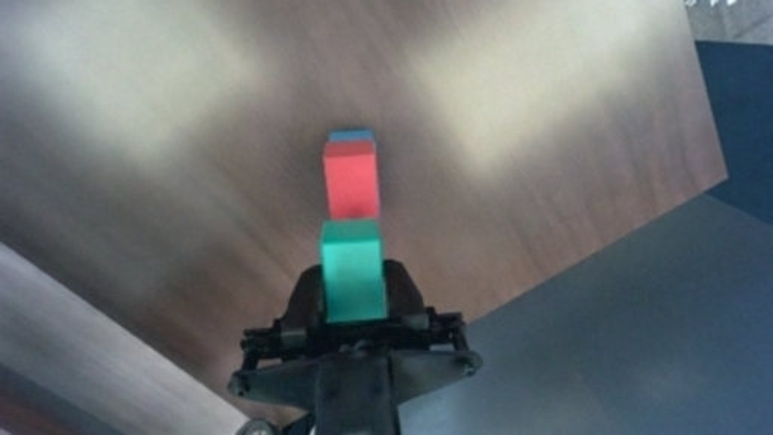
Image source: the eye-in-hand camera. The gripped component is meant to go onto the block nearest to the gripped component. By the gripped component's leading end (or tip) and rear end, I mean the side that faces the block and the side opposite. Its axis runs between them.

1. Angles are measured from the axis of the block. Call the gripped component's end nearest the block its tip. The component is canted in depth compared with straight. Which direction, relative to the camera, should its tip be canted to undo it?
Toward the camera

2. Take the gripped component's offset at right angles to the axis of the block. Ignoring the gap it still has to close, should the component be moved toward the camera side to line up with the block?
Yes

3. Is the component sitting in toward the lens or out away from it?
out
